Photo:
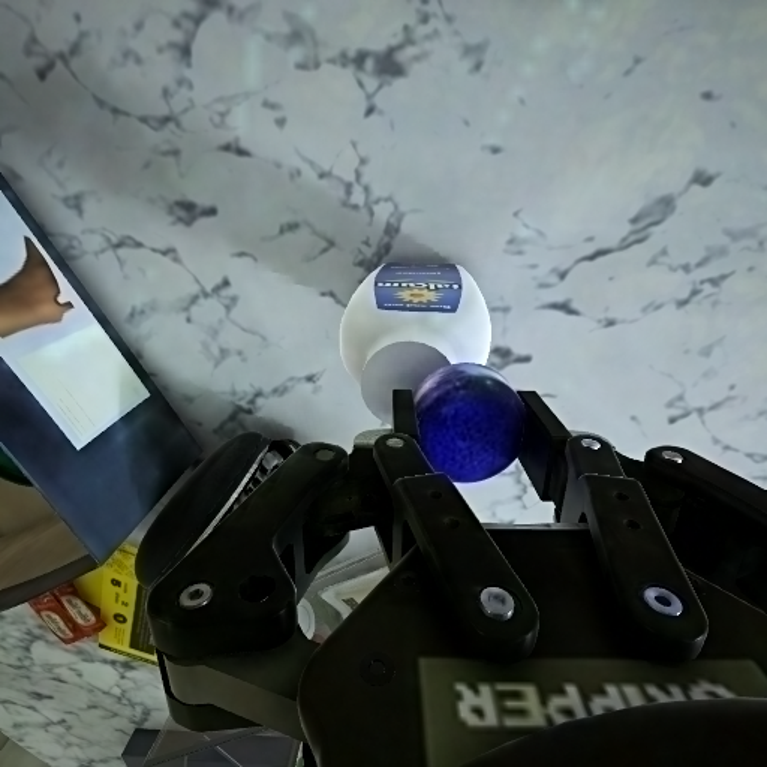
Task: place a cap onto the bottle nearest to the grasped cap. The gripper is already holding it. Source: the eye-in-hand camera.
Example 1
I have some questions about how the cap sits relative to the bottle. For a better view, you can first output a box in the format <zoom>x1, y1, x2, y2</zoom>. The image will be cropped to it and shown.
<zoom>290, 230, 590, 530</zoom>
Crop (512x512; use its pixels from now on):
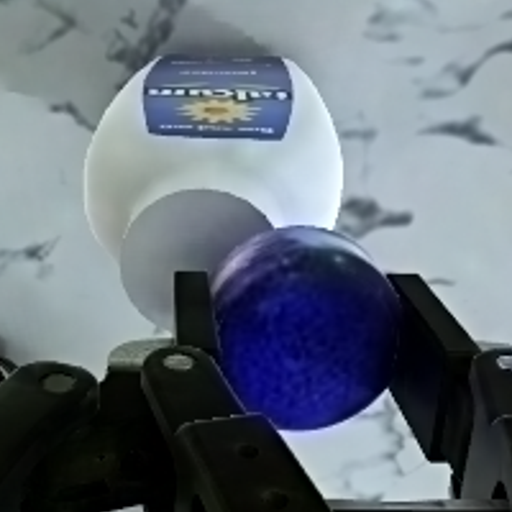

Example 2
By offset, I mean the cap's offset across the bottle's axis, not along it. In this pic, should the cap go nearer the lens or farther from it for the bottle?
Nearer

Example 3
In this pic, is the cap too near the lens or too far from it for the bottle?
Too far

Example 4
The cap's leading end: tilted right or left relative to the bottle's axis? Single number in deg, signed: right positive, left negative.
-7

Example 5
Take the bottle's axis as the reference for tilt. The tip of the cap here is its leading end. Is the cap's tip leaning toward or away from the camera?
It's leaning away from the camera.
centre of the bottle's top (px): (201, 266)
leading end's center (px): (292, 314)
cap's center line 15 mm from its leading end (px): (306, 347)
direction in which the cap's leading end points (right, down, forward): [-0.02, -0.36, 0.93]
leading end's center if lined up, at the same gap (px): (198, 282)
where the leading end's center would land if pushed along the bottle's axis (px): (291, 297)
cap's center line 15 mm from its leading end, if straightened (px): (296, 350)
